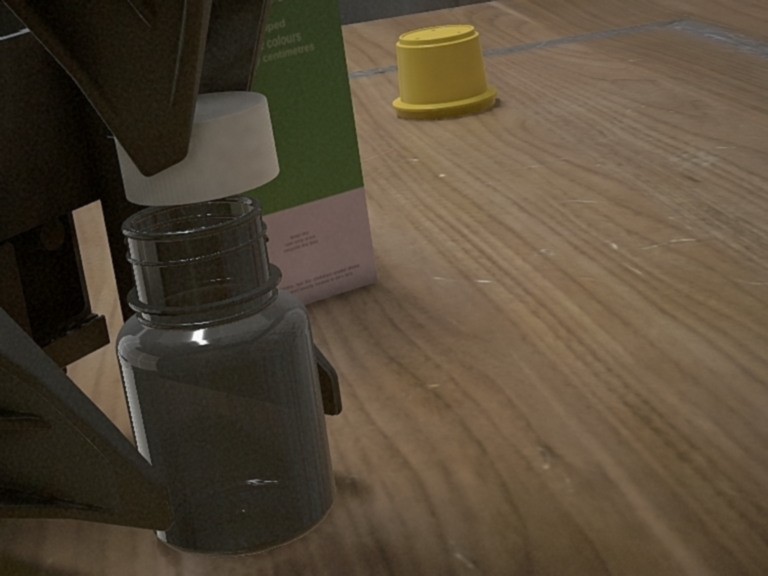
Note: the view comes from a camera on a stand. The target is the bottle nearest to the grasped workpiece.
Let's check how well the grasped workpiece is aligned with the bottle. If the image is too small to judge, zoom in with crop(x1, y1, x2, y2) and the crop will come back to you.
crop(30, 40, 360, 370)
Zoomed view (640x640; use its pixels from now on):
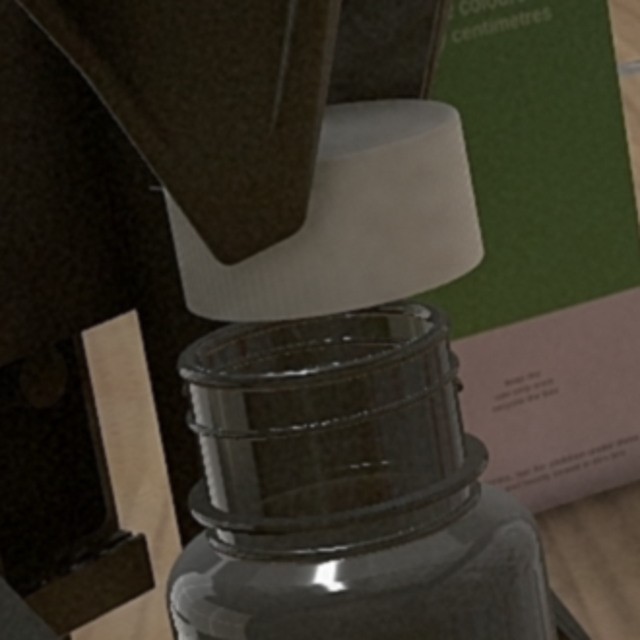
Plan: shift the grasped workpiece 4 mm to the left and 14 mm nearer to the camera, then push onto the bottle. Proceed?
Yes. It's already straight, so go ahead.
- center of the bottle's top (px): (313, 335)
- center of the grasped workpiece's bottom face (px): (335, 278)
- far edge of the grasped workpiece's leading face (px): (329, 247)
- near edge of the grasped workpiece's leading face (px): (342, 312)
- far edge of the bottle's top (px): (308, 303)
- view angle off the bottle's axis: 76°
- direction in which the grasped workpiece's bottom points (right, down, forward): [0.15, 0.94, 0.30]
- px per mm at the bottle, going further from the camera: 2.0
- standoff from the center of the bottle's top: 3 mm
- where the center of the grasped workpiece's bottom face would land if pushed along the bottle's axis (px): (340, 303)
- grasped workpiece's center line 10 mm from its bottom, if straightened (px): (322, 200)
